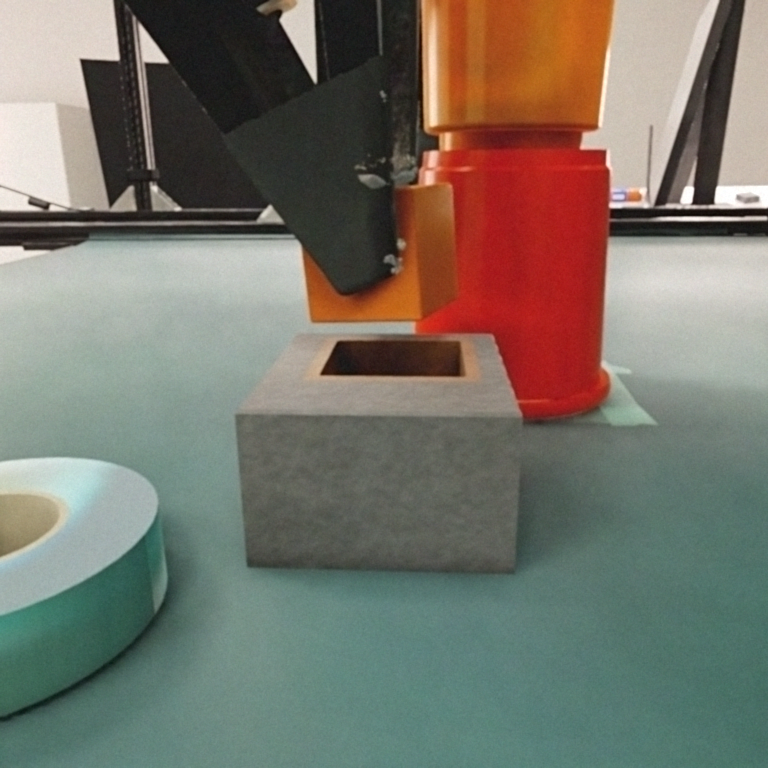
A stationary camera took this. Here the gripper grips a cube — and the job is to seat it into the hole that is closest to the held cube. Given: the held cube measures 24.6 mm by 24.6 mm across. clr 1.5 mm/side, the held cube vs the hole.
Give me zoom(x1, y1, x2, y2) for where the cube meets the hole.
zoom(240, 170, 520, 450)
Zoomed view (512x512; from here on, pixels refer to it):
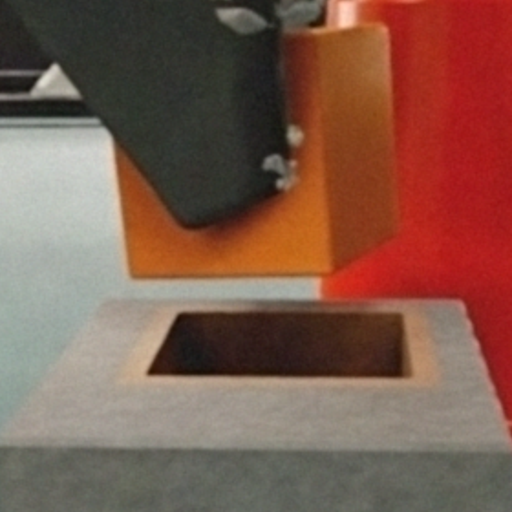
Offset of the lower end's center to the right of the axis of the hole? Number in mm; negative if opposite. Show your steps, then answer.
Lower end at (270, 258), hole at (284, 341)
Gap along the axis ≈ 7.9 mm
Pushed straight in, it lands at (270, 323)
Its miss has a component of 13.5 px left
Scale that way ≈ 8.73 px/mm
Offset = 13.5 / 8.73 = 1.5 mm
=> -1.5
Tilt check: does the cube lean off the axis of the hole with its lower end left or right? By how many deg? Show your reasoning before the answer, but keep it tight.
Lower end at (270, 258)
10 mm back along its center line: (261, 171)
If it were straight, that would be at (269, 171)
The difference has a component of 7.6 px left
At about 8.82 px/mm, that's 7.6 / 8.82 = 0.9 mm
Its back end leans asin(0.9 / 10) = 5° that way, so its lower end points right
=> Right, 5 deg
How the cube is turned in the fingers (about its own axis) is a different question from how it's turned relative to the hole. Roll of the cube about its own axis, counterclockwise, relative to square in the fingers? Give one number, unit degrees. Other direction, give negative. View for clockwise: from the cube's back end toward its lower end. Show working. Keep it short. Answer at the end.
Across its lower end, its midline runs from (175, 260) to (371, 255)
Square in the fingers, that would run from (166, 265) to (376, 250)
So it's rolled about 15° clockwise
=> -15
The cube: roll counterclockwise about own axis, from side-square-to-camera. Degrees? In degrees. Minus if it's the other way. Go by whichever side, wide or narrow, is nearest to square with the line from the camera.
-24
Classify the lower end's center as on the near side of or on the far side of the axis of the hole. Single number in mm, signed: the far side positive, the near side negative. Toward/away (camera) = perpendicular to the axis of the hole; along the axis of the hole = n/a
8.0
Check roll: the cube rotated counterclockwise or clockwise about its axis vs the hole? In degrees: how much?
Clockwise, 19 deg
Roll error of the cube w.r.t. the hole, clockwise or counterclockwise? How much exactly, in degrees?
Clockwise, 19 deg
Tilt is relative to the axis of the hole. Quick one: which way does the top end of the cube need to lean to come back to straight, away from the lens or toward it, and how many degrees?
Toward the lens, 2°
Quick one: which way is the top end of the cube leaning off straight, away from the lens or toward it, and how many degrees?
Away from the lens, 2°
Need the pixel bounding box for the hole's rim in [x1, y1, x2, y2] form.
[143, 311, 414, 378]
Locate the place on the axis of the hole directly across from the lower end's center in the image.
(284, 272)
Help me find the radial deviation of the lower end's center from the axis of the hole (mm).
8.1 mm
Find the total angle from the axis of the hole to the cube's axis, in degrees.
5 deg
